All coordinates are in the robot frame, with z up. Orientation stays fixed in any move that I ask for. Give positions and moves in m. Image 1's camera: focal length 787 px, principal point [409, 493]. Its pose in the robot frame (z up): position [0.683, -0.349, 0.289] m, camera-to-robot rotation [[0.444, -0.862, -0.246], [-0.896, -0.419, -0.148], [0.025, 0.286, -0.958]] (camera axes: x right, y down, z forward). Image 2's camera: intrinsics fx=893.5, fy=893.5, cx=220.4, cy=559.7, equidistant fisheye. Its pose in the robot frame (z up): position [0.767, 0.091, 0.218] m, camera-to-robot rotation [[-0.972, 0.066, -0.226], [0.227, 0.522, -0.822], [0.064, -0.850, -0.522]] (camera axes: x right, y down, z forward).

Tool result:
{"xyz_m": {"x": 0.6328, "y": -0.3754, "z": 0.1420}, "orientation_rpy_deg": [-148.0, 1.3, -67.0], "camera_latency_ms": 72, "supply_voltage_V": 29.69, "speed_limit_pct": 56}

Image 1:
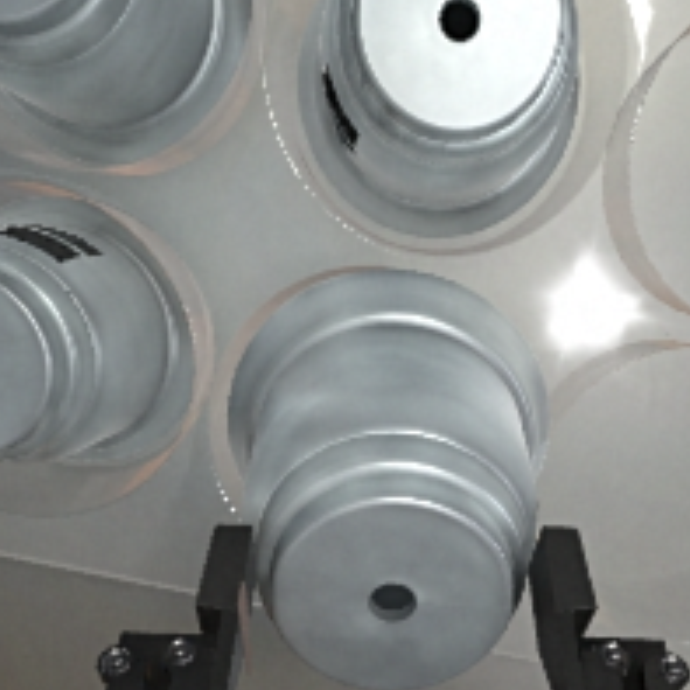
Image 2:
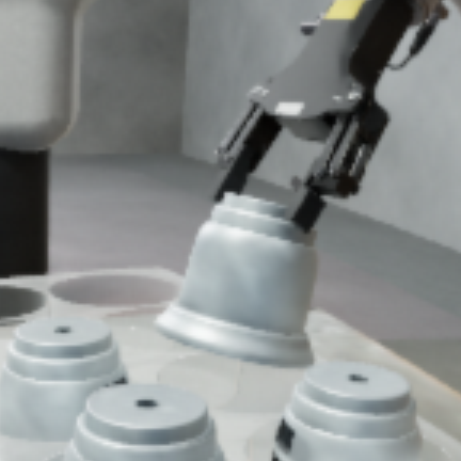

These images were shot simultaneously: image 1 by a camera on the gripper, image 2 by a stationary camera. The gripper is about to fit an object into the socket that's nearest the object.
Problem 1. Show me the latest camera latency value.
72 ms
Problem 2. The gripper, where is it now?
{"x": 0.6328, "y": -0.3754, "z": 0.1420}
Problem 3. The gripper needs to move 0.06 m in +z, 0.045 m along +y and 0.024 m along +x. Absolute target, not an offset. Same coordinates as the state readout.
{"x": 0.6568, "y": -0.3304, "z": 0.2020}
